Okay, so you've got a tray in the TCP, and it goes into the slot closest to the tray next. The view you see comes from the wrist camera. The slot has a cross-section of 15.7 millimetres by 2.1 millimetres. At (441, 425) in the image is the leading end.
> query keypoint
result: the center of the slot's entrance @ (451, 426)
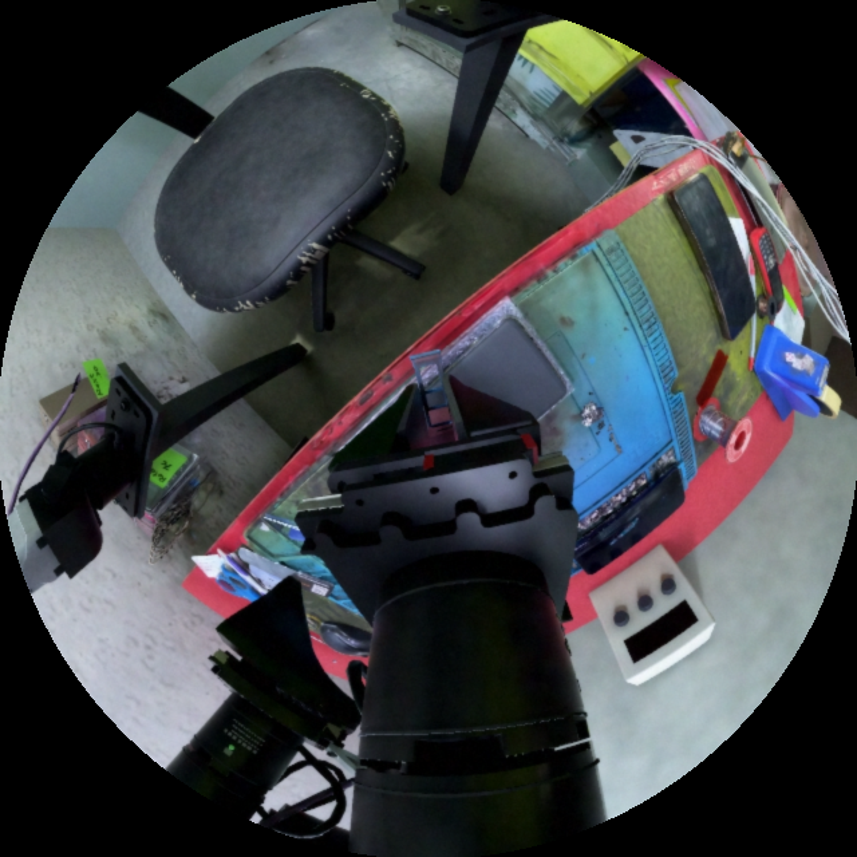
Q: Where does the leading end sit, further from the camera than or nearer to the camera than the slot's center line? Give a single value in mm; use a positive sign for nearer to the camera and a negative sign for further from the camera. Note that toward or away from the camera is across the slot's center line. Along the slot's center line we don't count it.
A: -4.2
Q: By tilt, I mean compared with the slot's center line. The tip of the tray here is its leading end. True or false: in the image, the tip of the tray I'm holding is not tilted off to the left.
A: False
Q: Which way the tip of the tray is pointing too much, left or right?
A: It points too much to the left.
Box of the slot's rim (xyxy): [438, 421, 465, 431]
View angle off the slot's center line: 66 degrees
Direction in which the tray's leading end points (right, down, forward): [0.23, 0.91, 0.35]
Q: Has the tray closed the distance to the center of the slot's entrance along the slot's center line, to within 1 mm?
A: Yes
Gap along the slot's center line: 0.8 mm
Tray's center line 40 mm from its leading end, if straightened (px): (418, 359)
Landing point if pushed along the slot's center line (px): (442, 426)
